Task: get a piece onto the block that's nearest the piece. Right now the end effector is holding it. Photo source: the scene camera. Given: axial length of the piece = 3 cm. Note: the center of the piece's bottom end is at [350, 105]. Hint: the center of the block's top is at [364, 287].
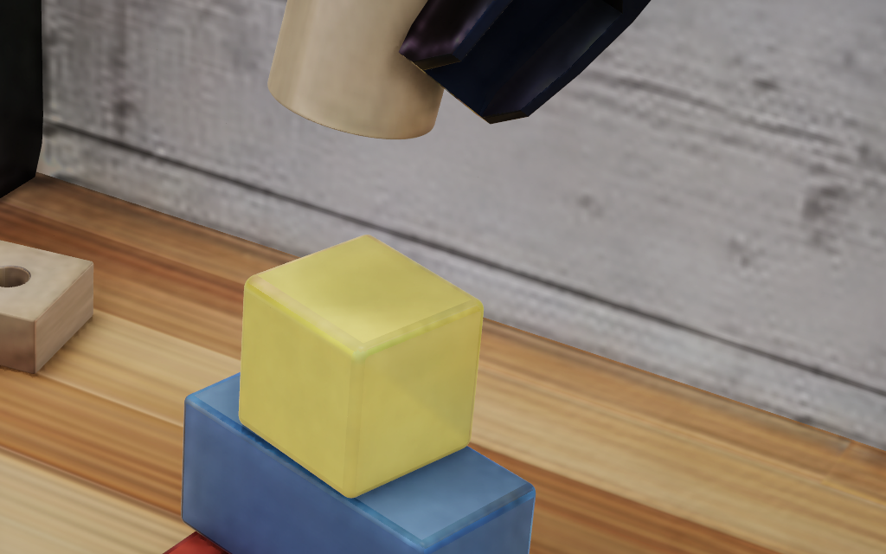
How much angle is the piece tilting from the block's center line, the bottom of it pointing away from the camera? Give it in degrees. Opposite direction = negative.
-6
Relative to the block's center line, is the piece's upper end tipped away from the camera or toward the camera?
away
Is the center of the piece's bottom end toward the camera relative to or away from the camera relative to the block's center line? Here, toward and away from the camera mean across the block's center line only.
away
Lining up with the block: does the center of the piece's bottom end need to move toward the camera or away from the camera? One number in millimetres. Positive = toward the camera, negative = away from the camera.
6.5
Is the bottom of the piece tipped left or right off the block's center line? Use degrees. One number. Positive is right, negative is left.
-10
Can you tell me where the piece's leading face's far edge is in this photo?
[351, 77]
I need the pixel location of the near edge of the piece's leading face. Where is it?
[350, 134]
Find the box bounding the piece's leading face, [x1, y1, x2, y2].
[267, 71, 433, 140]
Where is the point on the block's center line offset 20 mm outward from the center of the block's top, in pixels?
[372, 181]
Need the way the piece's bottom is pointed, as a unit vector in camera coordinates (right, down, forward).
[-0.25, 0.89, 0.38]
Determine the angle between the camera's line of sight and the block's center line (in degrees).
60°
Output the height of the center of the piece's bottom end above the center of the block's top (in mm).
30.3 mm
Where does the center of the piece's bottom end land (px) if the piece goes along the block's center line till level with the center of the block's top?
[340, 266]
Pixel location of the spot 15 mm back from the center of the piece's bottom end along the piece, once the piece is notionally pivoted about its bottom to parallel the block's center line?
[356, 20]
